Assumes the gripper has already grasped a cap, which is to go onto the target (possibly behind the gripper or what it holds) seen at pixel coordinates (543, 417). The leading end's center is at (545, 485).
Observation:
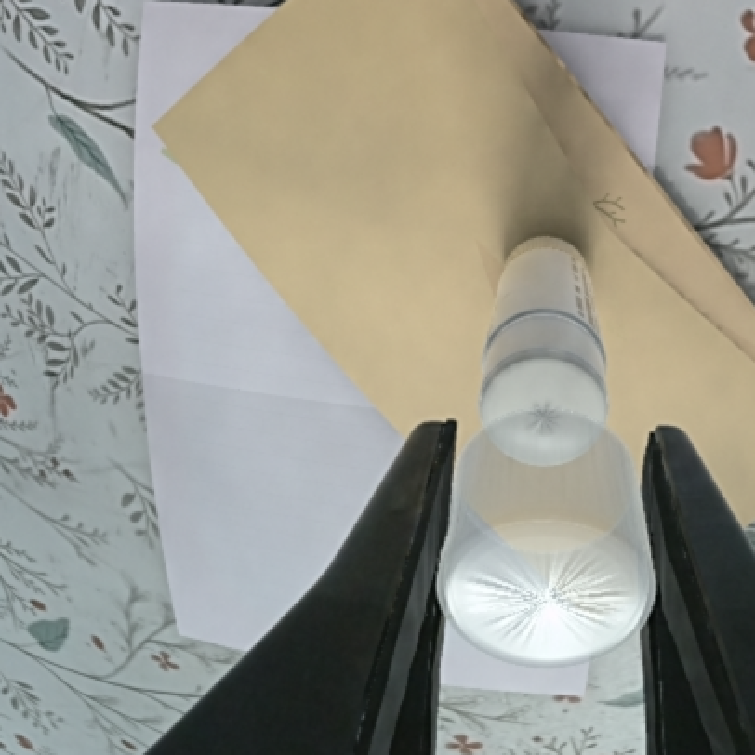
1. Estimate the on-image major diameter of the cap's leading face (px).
183
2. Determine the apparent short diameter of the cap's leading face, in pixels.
148
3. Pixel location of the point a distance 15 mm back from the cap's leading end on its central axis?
(546, 548)
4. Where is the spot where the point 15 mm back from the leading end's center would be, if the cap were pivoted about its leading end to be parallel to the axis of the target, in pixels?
(545, 544)
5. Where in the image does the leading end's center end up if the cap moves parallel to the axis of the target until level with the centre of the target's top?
(546, 406)
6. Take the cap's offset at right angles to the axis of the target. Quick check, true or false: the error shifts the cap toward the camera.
True
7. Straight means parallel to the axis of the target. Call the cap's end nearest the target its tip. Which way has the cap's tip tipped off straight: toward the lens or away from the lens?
Toward the lens, by 2°.
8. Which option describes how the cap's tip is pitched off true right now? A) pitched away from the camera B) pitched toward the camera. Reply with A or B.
B
